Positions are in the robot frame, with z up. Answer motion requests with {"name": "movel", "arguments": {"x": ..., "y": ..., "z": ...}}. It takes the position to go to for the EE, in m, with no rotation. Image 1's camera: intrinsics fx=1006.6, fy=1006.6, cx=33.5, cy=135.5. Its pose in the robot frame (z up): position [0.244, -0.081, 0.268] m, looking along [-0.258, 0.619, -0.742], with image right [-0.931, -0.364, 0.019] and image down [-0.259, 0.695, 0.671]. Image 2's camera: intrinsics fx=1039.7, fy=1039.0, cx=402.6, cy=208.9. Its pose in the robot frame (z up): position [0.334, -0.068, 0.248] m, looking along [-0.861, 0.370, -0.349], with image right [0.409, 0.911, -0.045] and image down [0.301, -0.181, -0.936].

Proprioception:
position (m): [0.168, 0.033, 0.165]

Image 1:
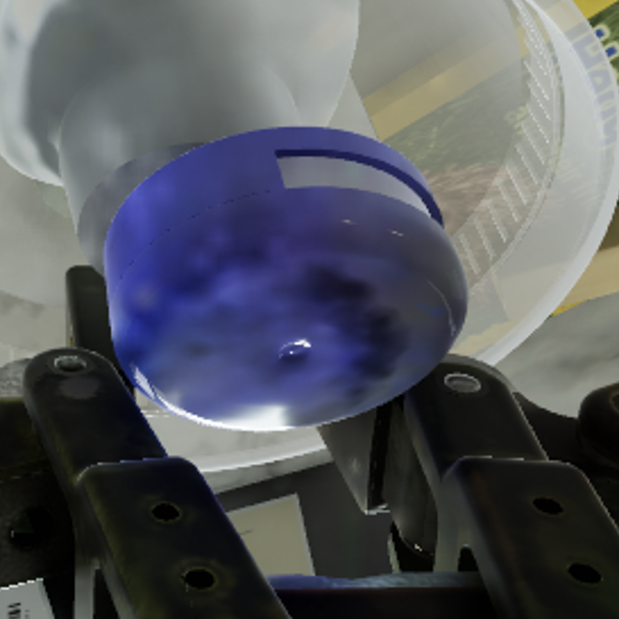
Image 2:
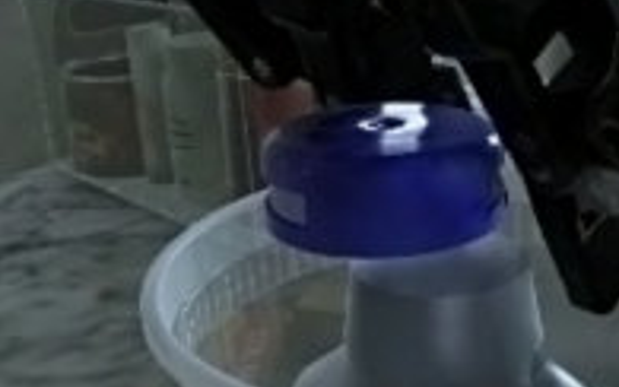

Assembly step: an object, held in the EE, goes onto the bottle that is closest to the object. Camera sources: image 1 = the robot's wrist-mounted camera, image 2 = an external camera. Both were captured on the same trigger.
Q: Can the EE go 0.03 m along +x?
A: {"name": "movel", "arguments": {"x": 0.198, "y": 0.033, "z": 0.165}}
